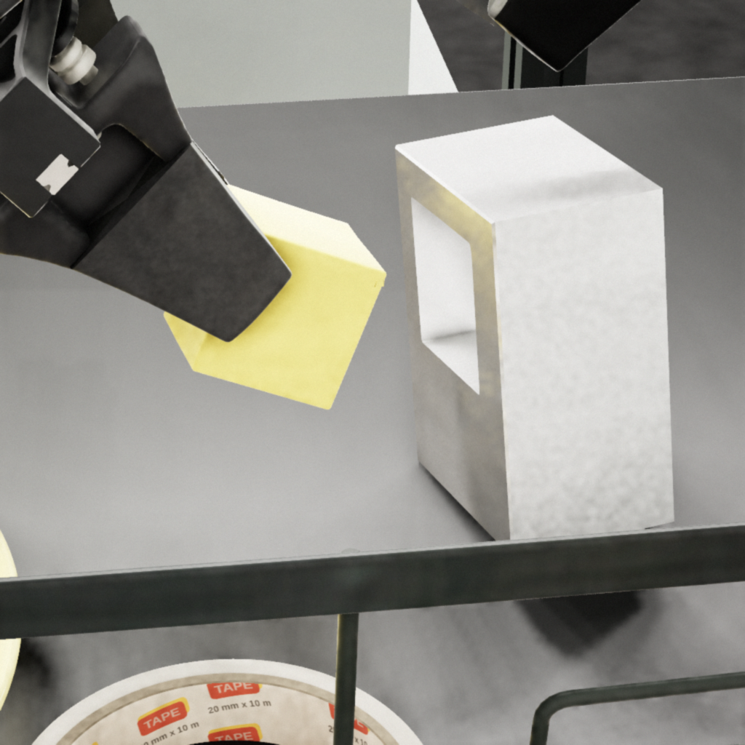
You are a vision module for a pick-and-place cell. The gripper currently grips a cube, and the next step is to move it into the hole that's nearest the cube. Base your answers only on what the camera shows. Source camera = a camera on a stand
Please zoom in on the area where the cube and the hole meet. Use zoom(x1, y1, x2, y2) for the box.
zoom(150, 70, 550, 470)
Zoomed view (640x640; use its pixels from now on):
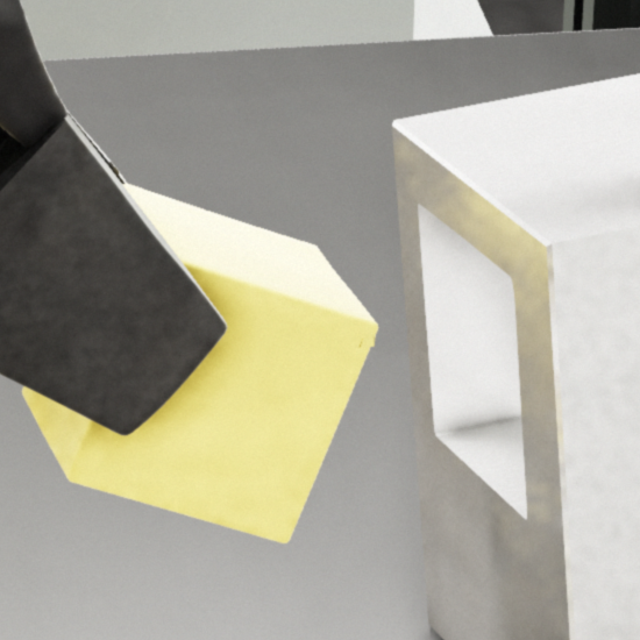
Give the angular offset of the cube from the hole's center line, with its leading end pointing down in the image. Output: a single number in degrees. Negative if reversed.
27
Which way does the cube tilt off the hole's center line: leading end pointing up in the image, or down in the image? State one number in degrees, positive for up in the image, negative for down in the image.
-27
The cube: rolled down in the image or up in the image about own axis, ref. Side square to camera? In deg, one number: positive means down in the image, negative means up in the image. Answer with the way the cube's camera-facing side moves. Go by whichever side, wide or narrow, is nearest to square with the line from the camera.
16
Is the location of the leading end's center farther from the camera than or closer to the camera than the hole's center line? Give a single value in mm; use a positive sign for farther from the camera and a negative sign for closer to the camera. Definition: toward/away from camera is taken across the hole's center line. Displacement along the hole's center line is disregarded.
-0.2
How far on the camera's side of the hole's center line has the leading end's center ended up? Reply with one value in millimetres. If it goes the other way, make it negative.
0.2
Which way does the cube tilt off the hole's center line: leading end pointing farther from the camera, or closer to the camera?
Farther
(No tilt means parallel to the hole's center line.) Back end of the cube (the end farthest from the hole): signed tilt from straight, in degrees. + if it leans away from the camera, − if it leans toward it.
-7°
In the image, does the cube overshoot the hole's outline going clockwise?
Yes.
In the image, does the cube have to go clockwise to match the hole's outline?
No.
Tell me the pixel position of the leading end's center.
(305, 393)
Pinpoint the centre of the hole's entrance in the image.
(472, 359)
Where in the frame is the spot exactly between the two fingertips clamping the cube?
(158, 332)
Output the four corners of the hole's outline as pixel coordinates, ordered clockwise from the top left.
(417, 200), (513, 278), (528, 522), (434, 434)
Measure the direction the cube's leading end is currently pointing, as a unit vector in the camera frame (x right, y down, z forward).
[0.89, 0.27, 0.37]
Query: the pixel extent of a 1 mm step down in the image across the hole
6.9
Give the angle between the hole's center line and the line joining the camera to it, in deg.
71
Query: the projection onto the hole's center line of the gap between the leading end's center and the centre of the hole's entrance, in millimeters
25.8
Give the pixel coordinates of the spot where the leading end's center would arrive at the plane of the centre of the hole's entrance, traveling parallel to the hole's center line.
(472, 359)
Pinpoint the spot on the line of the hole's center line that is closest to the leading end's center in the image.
(305, 393)
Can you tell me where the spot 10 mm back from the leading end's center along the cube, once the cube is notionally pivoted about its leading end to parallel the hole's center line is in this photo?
(239, 407)
